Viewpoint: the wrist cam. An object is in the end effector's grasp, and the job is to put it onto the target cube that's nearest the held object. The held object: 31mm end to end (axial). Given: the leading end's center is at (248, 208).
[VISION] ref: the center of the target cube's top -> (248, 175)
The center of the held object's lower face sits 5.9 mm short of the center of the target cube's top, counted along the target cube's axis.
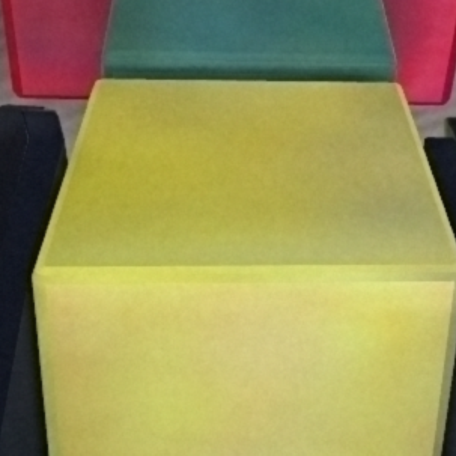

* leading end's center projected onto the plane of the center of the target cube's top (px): (247, 170)
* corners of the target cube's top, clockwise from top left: (97, 57), (401, 62), (371, 271), (115, 273)
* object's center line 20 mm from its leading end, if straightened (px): (251, 374)

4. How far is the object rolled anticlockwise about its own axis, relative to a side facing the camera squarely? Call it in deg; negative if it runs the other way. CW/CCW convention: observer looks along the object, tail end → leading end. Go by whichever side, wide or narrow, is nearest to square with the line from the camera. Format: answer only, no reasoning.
-1

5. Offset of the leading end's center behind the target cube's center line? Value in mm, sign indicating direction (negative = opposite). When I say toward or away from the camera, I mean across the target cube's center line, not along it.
-0.7

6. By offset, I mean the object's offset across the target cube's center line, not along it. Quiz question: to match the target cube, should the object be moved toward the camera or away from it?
Away from it
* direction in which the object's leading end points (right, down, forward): [-0.08, -0.43, 0.90]
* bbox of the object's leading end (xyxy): [93, 75, 402, 326]

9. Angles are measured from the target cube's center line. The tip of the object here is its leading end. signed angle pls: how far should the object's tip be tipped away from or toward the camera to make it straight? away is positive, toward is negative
-11°

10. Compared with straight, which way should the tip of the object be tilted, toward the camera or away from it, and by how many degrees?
Toward the camera, 11°
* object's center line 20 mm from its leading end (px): (249, 340)
